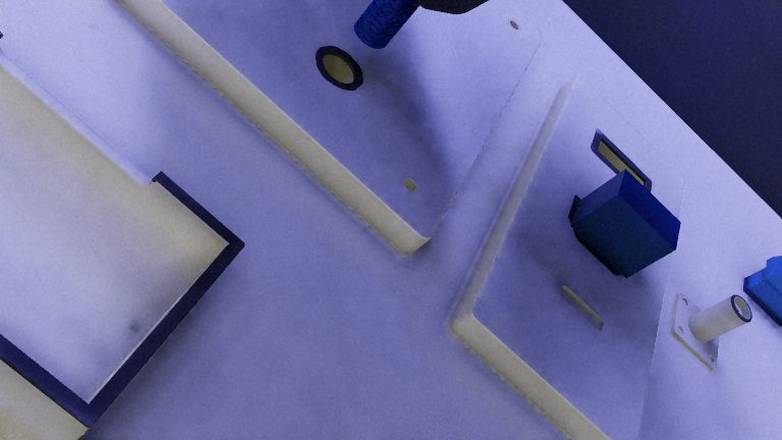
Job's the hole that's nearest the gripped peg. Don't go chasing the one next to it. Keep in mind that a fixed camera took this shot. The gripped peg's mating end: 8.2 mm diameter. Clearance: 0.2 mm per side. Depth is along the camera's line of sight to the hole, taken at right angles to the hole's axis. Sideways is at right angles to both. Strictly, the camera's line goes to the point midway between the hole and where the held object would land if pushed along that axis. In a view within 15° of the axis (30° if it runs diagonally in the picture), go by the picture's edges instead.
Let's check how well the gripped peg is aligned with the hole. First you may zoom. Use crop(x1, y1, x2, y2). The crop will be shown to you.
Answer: crop(300, 0, 440, 140)
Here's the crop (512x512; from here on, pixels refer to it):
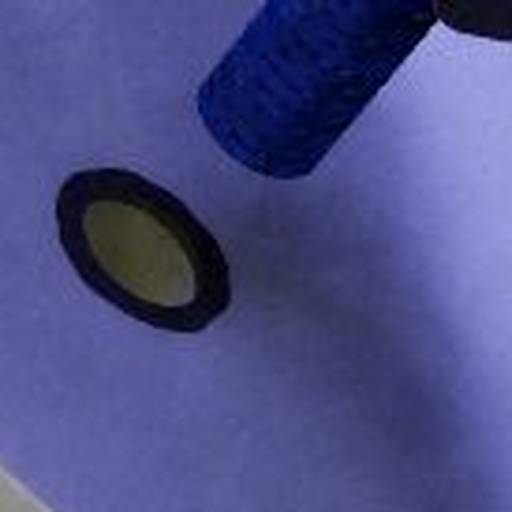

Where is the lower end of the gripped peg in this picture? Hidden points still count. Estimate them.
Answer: (257, 126)

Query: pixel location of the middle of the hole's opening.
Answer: (143, 248)

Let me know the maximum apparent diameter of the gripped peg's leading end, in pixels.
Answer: 141

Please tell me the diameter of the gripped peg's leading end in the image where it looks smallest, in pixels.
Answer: 82

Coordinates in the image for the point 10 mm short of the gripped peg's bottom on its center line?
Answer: (348, 14)

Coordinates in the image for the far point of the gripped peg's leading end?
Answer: (284, 95)

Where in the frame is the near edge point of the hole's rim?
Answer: (115, 281)

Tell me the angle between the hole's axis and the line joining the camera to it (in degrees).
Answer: 54

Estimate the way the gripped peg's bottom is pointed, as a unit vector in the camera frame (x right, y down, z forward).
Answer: [-0.54, 0.48, 0.70]

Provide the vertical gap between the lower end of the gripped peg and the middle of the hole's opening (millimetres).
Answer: 13.4

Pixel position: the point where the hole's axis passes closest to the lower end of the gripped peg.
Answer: (262, 110)

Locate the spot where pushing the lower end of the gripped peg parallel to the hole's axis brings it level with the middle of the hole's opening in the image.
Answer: (138, 264)

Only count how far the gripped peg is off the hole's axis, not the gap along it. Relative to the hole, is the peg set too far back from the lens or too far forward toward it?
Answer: Too far forward toward the lens, 1.6 mm.
